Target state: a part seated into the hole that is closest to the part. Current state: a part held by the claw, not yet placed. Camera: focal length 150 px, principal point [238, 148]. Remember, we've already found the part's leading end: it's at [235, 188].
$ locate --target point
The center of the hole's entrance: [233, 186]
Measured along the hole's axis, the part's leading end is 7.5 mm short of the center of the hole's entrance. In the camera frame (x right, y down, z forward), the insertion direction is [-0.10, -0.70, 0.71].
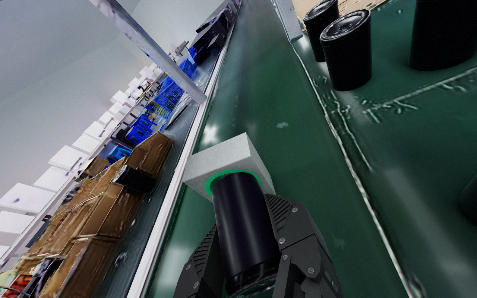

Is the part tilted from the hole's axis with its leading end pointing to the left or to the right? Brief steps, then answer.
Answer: Leading end at [235, 188]
50 mm back along its center line: [246, 226]
If it were straight, that would be at [238, 229]
The difference has a component of 8.4 px to the right
At about 0.94 px/mm, that's 8.4 / 0.94 = 8.9 mm
Its tail end leans asin(8.9 / 50) = 10° that way, so its leading end points to the left
=> Left
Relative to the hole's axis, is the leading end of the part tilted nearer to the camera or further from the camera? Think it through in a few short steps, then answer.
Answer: If it were straight, the part would be seen about 59° from end-on
It's seen about 55° from end-on
Its tail end leans 59 - 55 = 4° nearer to the camera, so its leading end points further from the camera
=> Further
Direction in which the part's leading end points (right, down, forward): [-0.27, -0.61, 0.75]
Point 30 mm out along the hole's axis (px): [234, 208]
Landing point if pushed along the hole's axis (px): [234, 183]
